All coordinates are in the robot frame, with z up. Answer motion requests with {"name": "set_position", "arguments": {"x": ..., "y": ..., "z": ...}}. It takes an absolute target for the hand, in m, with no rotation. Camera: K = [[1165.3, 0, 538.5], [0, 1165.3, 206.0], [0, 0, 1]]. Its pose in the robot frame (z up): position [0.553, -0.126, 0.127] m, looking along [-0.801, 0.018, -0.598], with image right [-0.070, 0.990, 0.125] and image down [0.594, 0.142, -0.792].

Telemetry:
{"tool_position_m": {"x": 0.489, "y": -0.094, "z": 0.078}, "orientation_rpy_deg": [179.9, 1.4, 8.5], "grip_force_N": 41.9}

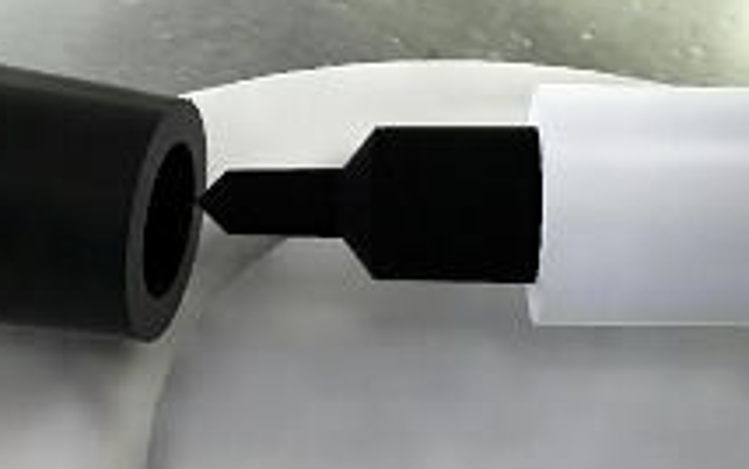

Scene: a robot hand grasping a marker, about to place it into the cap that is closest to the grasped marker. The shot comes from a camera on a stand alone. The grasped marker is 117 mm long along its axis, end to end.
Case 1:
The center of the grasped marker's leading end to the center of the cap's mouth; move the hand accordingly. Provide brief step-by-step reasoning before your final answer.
Now at {"x": 0.489, "y": -0.094, "z": 0.078}
Move by {"x": -0.004, "y": -0.003, "z": -0.005}
x: 0.489 - 0.004 = 0.485
y: -0.094 - 0.003 = -0.097
z: 0.078 - 0.005 = 0.073
=> {"name": "set_position", "arguments": {"x": 0.485, "y": -0.097, "z": 0.073}}
